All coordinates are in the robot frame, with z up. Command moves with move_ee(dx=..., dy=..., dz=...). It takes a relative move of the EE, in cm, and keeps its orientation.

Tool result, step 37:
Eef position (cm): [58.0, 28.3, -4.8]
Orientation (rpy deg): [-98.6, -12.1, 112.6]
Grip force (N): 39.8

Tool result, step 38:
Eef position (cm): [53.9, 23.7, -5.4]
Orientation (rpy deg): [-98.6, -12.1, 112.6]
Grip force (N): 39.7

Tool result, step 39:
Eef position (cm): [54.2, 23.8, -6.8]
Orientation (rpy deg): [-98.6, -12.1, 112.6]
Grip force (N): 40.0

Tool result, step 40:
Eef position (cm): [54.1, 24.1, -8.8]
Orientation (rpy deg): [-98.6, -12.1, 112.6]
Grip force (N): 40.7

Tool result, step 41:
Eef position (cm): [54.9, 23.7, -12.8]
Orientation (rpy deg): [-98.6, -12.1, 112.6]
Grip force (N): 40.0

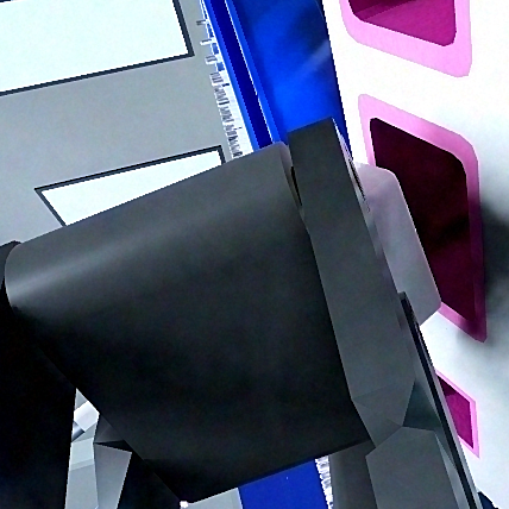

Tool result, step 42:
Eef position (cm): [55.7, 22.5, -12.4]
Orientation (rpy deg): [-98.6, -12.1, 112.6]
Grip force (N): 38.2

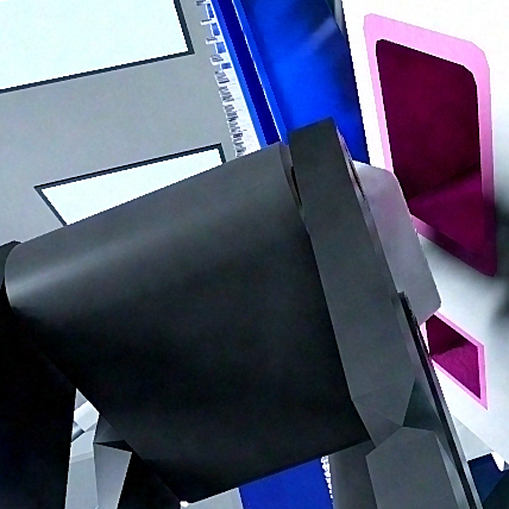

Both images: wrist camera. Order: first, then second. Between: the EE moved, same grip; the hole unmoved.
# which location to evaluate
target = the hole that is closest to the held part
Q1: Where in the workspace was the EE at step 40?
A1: [54.1, 24.1, -8.8]
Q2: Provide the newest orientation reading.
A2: [-98.6, -12.1, 112.6]
